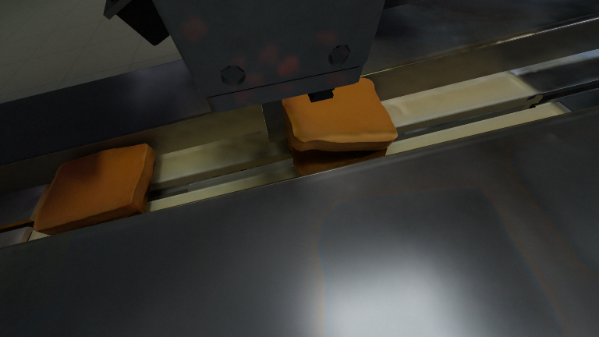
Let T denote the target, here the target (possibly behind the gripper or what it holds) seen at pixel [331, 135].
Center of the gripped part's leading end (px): (331, 116)
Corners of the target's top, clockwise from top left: (280, 123), (358, 100), (392, 149), (299, 178)
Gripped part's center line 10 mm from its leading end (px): (335, 108)
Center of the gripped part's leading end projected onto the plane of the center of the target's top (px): (331, 132)
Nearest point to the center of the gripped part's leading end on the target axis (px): (331, 119)
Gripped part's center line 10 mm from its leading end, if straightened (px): (331, 107)
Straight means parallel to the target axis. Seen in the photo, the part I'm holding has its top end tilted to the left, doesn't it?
No
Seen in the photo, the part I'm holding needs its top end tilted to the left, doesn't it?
Yes
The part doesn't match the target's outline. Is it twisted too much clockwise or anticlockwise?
clockwise
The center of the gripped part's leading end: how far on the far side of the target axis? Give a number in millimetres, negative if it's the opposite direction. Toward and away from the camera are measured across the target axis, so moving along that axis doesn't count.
4
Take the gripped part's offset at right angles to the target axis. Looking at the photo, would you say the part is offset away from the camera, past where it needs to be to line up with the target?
Yes
